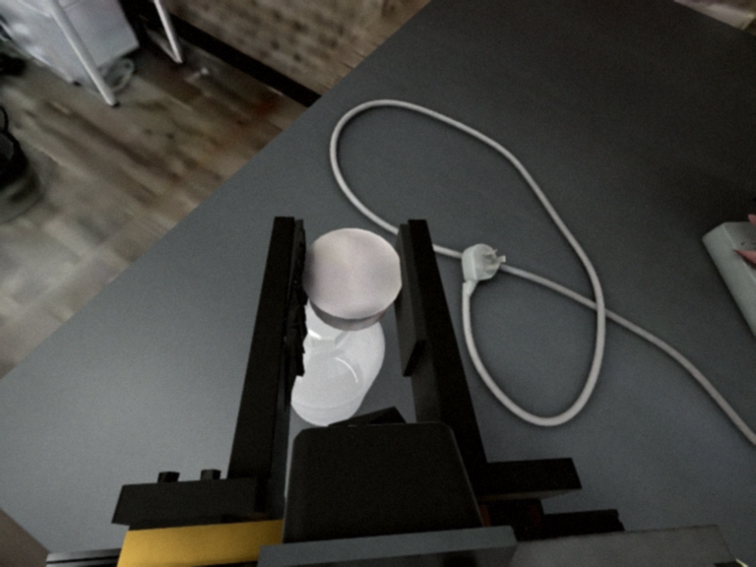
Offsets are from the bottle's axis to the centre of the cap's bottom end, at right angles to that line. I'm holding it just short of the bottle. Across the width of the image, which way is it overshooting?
To the right.
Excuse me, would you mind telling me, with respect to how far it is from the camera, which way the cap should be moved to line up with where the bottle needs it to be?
Farther from the camera
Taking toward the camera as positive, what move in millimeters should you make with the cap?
-3.2 mm
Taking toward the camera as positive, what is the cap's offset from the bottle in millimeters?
3.2 mm
